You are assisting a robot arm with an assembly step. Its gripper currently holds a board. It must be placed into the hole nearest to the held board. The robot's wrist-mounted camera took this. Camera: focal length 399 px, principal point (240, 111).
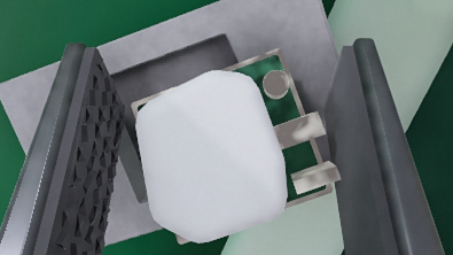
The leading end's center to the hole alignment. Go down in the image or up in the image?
Up
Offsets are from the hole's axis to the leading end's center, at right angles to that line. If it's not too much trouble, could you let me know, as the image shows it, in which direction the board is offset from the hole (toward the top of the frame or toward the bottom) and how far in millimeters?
Toward the bottom of the frame, 3 mm
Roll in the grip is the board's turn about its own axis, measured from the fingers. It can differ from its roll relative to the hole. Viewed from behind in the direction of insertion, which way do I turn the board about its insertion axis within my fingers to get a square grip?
Clockwise
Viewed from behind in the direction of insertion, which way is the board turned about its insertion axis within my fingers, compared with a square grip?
Anticlockwise
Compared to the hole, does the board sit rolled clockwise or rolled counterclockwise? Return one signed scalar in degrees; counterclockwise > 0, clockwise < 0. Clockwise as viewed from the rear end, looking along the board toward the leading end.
1
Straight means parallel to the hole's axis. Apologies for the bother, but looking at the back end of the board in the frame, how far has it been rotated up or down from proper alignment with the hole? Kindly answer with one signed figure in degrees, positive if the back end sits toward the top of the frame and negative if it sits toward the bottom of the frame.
+13°
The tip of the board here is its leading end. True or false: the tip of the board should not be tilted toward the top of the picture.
False
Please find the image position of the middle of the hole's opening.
(182, 122)
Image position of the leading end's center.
(233, 145)
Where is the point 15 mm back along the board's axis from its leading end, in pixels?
(225, 149)
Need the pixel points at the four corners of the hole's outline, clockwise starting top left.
(87, 82), (230, 30), (276, 161), (139, 204)
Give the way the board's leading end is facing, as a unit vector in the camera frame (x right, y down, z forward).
[0.08, 0.02, 1.00]
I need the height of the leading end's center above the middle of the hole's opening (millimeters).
13
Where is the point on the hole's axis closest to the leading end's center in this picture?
(170, 133)
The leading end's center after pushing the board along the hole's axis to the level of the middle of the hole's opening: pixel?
(237, 132)
